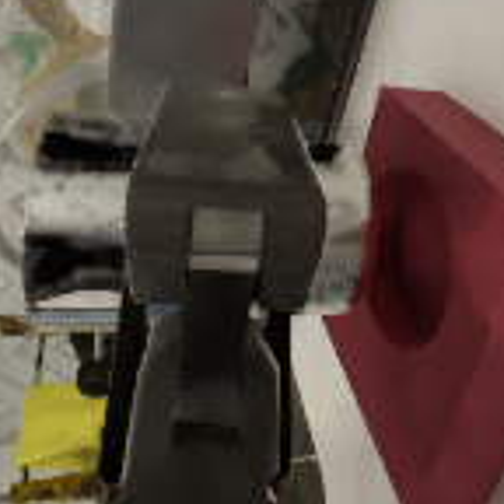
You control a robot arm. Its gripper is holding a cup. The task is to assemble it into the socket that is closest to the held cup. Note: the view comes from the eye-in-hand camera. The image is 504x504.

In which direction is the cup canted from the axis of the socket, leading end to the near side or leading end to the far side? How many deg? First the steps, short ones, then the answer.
If it were straight, the cup would be seen about 66° from end-on
It's seen about 73° from end-on
Its back end leans 73 - 66 = 7° to the far side, so its leading end points to the near side
Final answer: 7 degrees to the near side

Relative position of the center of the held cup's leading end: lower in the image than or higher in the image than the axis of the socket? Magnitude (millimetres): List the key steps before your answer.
Leading end at [354, 228], socket at [398, 255]
Gap along the axis ≈ 15.6 mm
Pushed straight in, it lands at [394, 229]
Its miss has a component of 25.9 px toward the top of the picture
Scale that way ≈ 2.88 px/mm
Offset = 25.9 / 2.88 = 9.0 mm
Final answer: 9.0 mm higher

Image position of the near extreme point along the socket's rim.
[450, 258]

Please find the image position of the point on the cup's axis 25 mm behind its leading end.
[283, 226]
